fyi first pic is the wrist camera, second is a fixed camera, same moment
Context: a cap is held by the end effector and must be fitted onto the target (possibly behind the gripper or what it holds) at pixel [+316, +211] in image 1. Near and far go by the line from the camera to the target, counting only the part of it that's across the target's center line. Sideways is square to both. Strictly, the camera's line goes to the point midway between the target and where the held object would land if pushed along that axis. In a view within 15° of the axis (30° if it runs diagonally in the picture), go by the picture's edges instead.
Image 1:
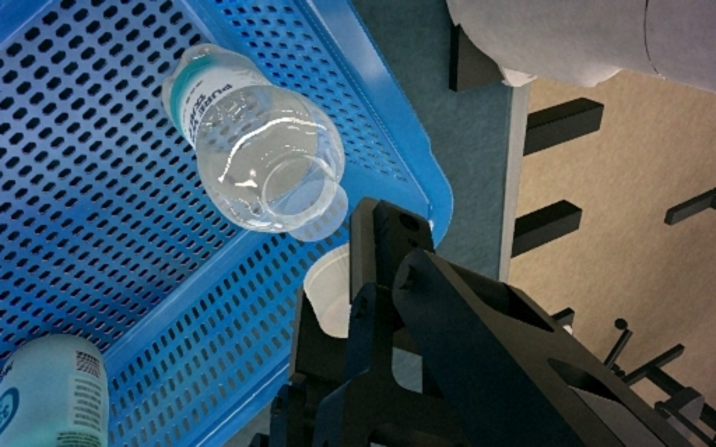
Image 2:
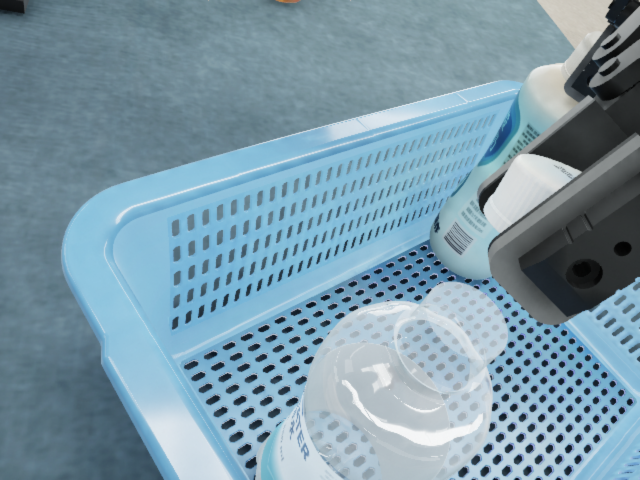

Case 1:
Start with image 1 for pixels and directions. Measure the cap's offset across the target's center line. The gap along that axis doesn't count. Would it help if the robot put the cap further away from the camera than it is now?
No
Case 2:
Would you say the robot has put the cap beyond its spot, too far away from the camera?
Yes
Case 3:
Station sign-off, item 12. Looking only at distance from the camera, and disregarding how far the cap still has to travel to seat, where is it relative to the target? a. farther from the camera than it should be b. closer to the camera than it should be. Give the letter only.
a
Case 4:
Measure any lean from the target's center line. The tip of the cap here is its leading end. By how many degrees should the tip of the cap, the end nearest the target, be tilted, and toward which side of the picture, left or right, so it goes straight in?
14° to the left
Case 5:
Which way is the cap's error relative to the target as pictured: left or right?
Left
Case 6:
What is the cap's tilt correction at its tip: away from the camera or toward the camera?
The tip needs 13° away from the camera.
